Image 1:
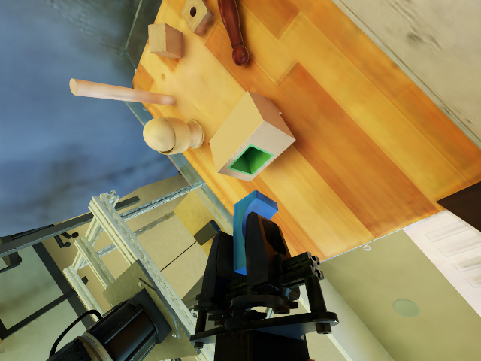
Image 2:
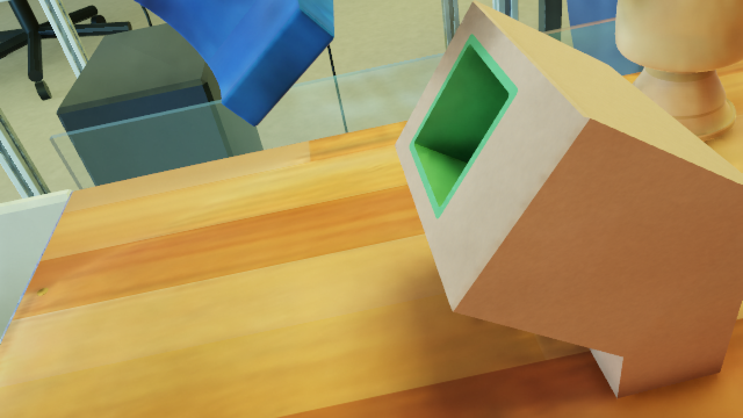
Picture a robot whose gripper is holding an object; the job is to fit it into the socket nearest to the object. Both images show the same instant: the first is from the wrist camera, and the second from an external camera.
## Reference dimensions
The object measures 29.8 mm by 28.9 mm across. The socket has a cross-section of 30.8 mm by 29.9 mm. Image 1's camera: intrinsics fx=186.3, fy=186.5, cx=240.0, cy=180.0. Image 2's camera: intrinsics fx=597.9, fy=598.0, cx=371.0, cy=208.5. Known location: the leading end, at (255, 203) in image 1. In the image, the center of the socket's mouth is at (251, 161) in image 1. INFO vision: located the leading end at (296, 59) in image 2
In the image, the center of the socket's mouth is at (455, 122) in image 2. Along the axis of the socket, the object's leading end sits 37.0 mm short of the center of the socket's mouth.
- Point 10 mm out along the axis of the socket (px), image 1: (254, 169)
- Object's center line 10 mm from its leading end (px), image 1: (255, 212)
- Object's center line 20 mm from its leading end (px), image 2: (227, 4)
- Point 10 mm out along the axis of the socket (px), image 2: (418, 108)
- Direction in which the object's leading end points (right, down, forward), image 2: [0.74, 0.51, 0.44]
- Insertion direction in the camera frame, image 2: [0.89, 0.28, 0.35]
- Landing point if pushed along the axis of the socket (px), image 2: (428, 111)
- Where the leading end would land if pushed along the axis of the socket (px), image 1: (244, 173)
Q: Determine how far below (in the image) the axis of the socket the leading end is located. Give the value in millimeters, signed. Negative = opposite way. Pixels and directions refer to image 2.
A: -0.1
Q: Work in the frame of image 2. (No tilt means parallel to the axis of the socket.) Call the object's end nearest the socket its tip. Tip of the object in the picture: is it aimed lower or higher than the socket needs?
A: lower
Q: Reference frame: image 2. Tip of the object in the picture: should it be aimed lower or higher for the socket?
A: higher
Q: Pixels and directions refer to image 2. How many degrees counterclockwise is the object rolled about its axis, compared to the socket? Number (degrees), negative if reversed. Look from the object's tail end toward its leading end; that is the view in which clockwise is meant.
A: -4
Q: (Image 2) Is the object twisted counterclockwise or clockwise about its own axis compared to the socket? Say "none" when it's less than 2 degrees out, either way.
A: Clockwise
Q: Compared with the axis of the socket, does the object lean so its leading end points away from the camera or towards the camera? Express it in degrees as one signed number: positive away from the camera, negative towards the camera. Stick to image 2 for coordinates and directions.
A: 4
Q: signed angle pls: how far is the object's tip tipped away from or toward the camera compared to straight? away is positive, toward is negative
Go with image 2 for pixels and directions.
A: +4°
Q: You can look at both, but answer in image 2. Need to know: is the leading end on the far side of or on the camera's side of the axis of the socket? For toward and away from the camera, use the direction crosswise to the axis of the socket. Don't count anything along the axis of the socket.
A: Far side
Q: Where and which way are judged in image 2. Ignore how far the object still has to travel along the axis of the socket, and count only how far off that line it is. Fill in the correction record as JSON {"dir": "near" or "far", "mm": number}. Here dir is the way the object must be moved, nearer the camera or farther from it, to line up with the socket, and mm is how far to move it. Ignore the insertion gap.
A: {"dir": "near", "mm": 18.0}
